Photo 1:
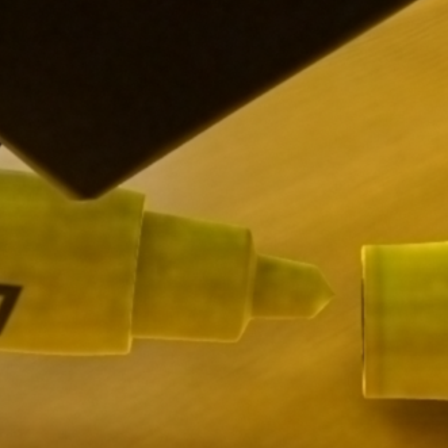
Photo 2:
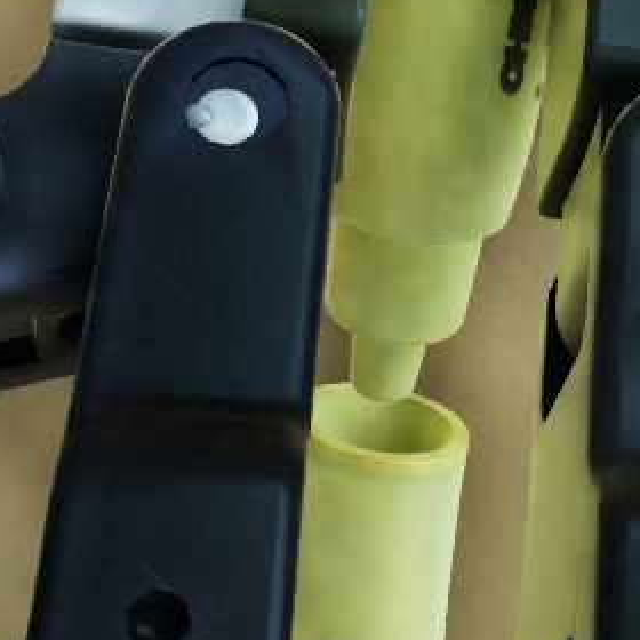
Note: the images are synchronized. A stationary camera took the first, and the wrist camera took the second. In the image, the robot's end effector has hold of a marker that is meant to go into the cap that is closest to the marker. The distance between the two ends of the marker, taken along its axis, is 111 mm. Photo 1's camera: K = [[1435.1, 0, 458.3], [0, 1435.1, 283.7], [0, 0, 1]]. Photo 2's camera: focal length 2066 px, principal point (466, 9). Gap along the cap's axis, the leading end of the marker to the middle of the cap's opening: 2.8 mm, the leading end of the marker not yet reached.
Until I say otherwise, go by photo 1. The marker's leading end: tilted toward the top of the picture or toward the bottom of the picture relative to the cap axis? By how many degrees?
7° down
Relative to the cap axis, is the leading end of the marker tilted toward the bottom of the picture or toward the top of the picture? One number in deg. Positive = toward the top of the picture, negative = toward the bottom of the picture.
-7
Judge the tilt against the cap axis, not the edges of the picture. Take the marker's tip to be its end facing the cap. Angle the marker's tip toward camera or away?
toward
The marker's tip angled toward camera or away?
away
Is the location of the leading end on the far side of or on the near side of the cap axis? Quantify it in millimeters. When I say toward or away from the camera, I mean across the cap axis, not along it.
2 mm to the near side
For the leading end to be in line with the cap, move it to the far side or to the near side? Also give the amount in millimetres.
2 mm to the far side
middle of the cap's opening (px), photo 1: (363, 321)
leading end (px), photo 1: (335, 294)
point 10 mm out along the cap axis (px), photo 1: (262, 322)
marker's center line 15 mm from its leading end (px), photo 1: (181, 277)
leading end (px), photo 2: (378, 405)
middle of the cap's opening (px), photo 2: (380, 420)
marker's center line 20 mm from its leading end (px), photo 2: (414, 188)
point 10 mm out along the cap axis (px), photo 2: (400, 309)
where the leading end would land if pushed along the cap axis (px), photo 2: (372, 436)
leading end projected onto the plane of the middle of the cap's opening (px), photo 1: (363, 294)
